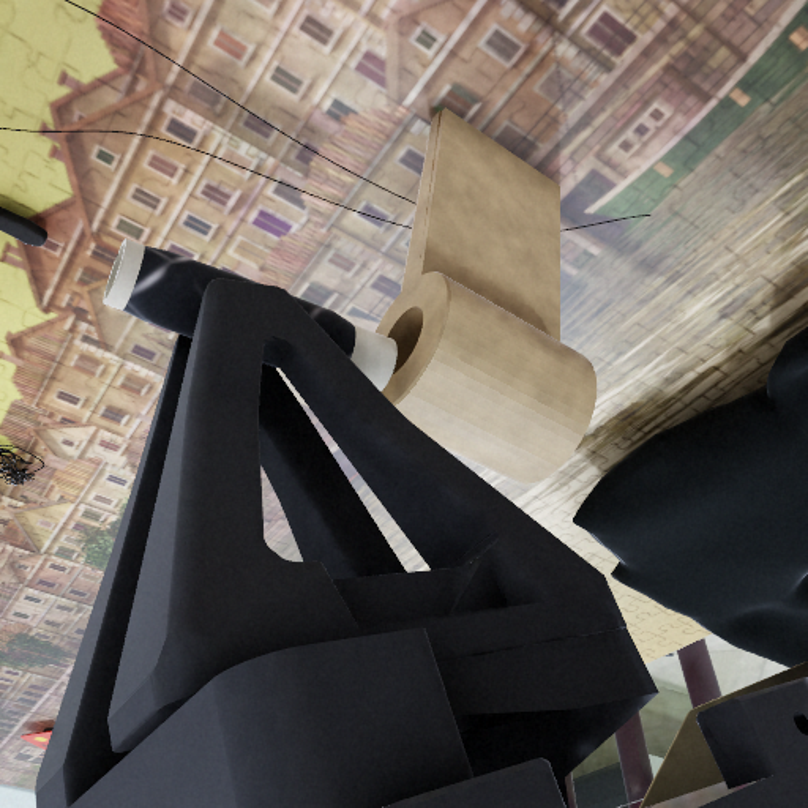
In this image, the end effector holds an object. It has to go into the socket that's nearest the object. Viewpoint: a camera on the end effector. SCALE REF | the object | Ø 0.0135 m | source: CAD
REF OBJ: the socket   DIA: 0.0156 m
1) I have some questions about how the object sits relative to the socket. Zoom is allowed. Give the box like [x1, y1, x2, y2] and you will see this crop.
[90, 120, 500, 530]
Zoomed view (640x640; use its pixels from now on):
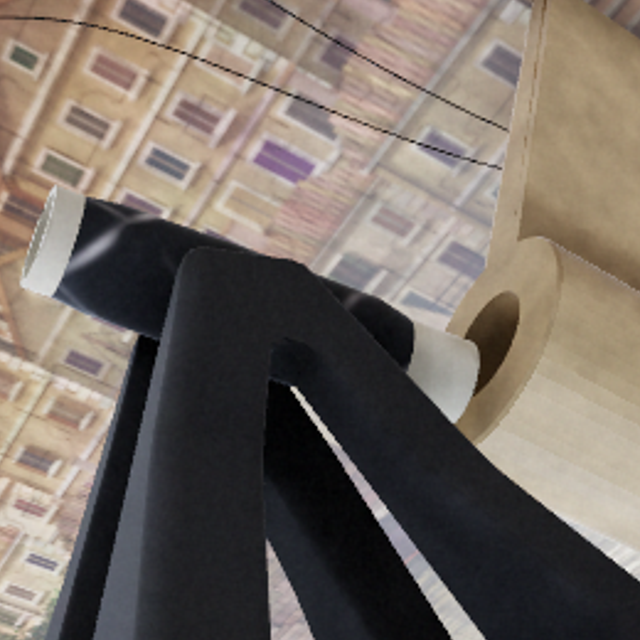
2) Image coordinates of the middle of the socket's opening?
(484, 345)
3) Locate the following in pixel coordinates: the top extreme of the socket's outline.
(512, 291)
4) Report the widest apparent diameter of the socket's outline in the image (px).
122
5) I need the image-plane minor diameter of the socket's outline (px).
46
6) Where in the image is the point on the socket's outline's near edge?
(506, 355)
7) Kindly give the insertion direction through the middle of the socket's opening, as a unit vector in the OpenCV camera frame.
[0.82, 0.40, 0.42]
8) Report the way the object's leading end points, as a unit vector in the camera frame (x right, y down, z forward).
[0.85, 0.29, 0.44]
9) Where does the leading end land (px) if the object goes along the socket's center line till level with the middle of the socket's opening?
(474, 394)
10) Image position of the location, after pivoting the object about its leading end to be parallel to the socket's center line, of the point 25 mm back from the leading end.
(279, 296)
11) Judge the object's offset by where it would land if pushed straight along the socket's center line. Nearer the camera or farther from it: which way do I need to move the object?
Farther from it.
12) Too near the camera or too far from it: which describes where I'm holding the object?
Too near the camera.
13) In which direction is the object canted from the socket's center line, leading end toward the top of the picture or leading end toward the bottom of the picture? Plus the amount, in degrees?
6° up
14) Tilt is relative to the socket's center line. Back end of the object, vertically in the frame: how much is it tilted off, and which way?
6°, down
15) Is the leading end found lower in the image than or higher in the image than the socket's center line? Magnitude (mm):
6.2 mm lower
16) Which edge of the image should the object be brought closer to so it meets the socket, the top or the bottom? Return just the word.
top
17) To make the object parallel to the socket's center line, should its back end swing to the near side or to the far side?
Far side
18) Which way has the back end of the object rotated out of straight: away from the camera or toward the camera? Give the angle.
Toward the camera, 2°
